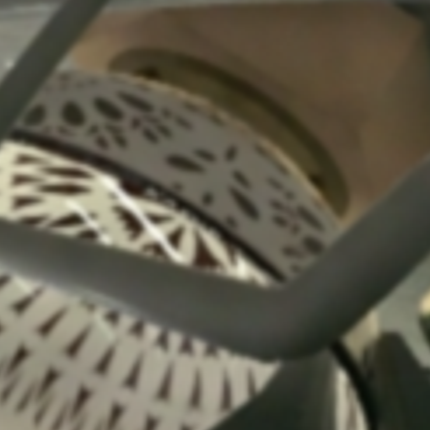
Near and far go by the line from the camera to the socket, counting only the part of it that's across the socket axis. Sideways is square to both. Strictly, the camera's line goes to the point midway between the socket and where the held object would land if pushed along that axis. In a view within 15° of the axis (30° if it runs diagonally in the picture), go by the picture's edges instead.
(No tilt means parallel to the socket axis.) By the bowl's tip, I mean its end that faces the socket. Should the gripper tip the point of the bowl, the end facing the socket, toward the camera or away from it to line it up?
Toward the camera
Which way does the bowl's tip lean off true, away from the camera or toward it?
Away
